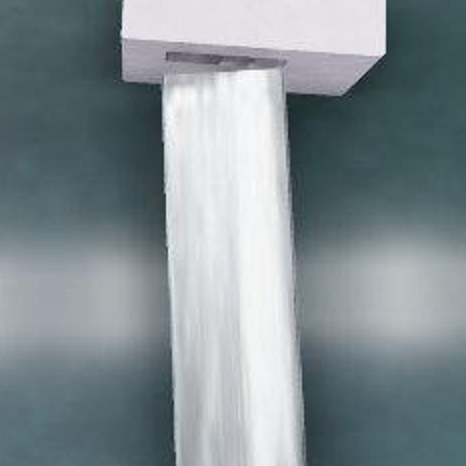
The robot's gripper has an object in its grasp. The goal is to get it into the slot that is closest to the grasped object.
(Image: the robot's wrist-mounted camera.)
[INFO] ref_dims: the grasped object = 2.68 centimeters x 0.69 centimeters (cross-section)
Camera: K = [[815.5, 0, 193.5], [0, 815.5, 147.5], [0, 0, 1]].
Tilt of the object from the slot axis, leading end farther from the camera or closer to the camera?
Closer

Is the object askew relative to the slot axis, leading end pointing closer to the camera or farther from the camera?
Closer

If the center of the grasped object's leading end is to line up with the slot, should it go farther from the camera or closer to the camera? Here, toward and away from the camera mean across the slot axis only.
Farther

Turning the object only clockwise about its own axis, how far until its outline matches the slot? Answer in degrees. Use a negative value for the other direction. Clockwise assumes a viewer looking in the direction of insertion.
8

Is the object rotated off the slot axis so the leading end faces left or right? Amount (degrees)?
Left, 5 deg

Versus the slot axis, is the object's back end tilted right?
Yes
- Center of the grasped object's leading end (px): [222, 75]
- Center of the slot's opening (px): [225, 60]
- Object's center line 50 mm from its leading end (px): [233, 304]
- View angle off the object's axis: 79 deg
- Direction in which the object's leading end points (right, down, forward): [-0.04, -0.99, 0.11]
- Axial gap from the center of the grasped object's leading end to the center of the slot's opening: 5.8 mm
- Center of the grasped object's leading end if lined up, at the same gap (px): [224, 84]
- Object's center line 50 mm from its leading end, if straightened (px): [212, 305]
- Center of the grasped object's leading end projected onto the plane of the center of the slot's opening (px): [223, 49]
